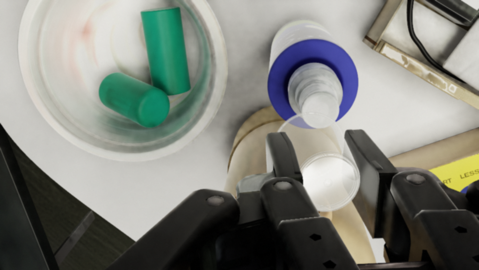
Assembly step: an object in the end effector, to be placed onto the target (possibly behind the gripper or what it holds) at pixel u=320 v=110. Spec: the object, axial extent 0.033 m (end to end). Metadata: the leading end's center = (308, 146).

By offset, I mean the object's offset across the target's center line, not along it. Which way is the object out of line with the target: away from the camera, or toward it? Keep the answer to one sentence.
It is out of line away from the camera.
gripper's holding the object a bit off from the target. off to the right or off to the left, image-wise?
to the left
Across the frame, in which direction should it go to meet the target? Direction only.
right
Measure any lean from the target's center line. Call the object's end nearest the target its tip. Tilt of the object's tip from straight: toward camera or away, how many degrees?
Toward, 3°
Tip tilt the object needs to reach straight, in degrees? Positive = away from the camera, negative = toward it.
+3°
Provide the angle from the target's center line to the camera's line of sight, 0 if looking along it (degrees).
16°
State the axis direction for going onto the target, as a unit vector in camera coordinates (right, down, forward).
[0.08, -0.32, 0.95]
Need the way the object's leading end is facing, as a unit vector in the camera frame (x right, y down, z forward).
[-0.05, -0.33, 0.94]
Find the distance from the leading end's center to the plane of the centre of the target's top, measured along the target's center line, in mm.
39.2 mm
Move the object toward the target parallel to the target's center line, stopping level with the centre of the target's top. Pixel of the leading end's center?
(303, 117)
